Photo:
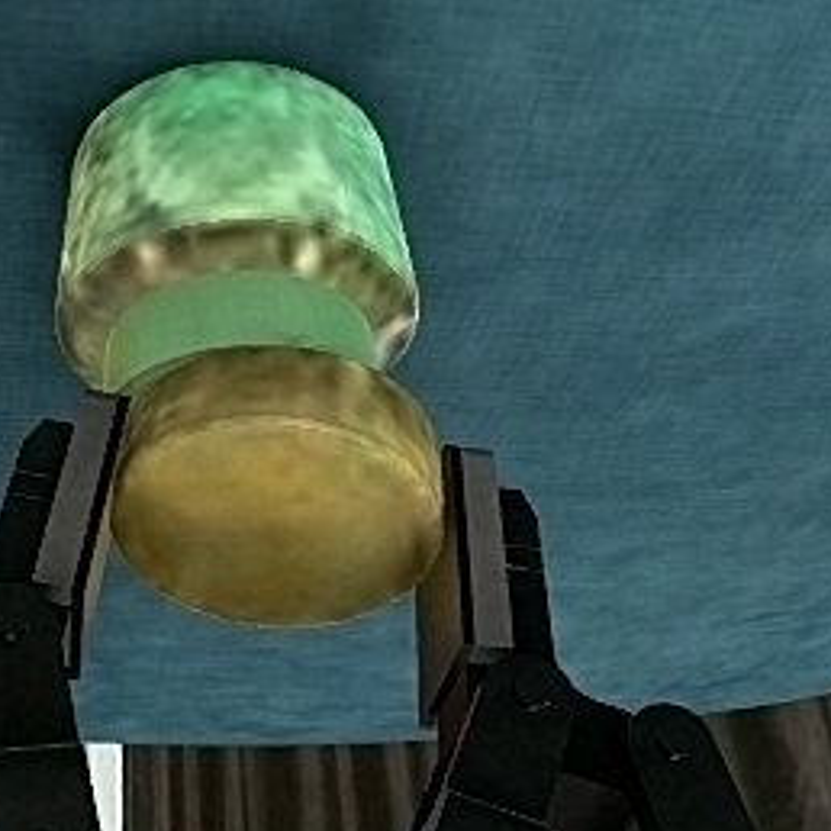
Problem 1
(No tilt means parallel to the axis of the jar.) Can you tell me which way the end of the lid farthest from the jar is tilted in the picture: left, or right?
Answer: Left
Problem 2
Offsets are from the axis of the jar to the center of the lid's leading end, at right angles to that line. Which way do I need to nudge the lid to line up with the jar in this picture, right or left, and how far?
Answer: Left, 5.3 mm
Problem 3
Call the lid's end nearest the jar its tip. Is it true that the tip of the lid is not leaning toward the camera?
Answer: Yes
